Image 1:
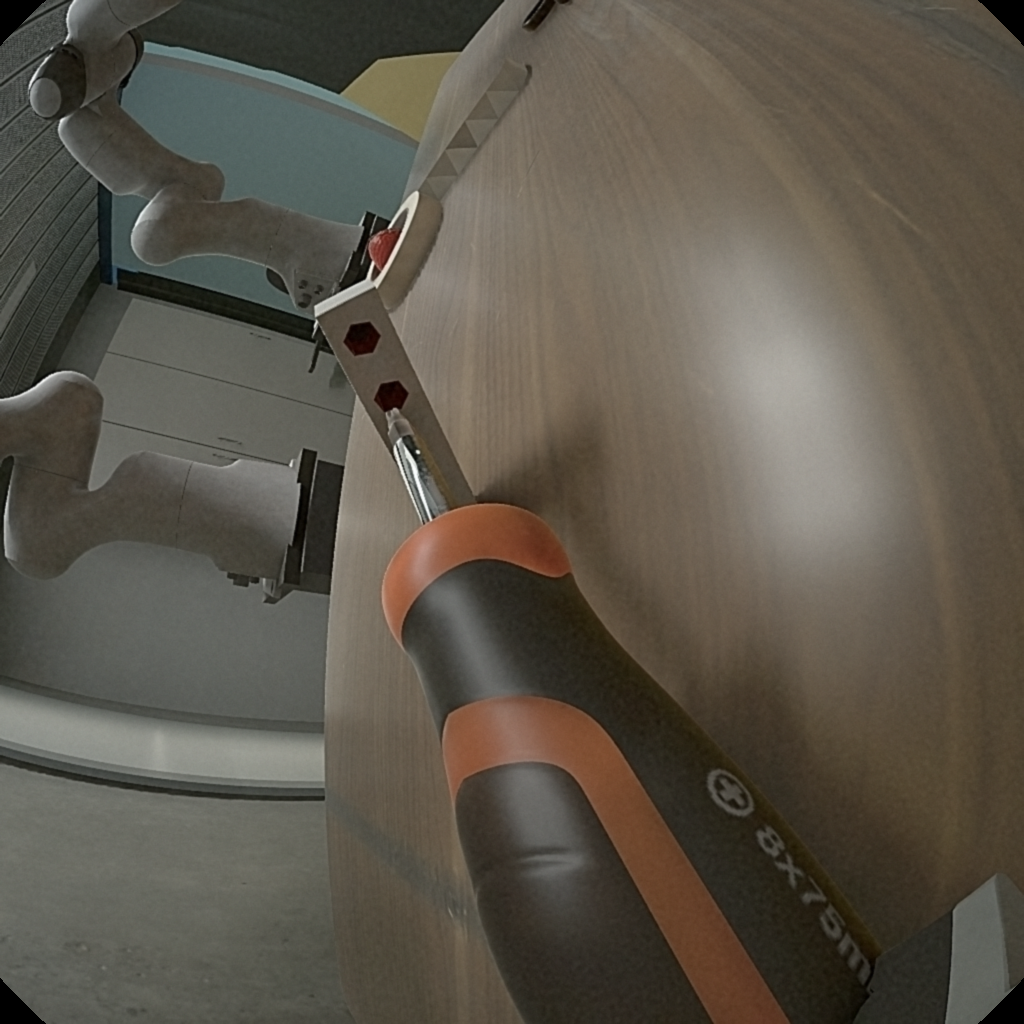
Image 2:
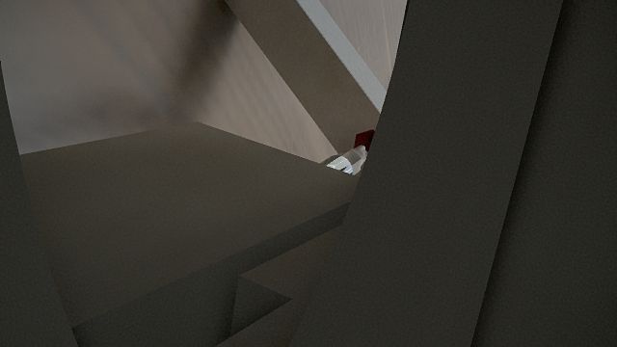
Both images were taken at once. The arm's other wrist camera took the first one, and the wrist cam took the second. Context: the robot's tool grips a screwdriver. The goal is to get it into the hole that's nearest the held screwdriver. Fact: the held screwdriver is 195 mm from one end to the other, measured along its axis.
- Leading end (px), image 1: (392, 412)
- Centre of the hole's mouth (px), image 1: (391, 396)
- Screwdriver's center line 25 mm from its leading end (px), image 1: (409, 449)
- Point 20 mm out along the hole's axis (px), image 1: (402, 420)
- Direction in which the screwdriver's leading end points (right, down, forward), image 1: [-0.39, -0.56, 0.74]
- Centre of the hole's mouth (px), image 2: (369, 146)
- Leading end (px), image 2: (363, 151)
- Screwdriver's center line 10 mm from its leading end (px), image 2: (354, 158)
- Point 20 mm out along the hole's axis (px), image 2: (351, 161)
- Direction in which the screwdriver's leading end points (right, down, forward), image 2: [0.36, -0.24, 0.90]
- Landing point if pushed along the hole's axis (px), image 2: (373, 143)
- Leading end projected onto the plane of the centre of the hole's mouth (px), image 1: (386, 398)

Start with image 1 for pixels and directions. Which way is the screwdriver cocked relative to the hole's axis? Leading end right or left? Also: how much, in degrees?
0 degrees

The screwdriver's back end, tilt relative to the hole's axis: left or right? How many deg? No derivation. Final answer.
0 degrees

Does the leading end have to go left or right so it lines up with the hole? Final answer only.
Right

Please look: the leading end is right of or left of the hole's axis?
Left

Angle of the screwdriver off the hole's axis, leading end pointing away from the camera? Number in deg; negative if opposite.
-1

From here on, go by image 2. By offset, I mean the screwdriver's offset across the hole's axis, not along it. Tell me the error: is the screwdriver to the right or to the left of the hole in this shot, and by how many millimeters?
To the right, 1.4 millimeters
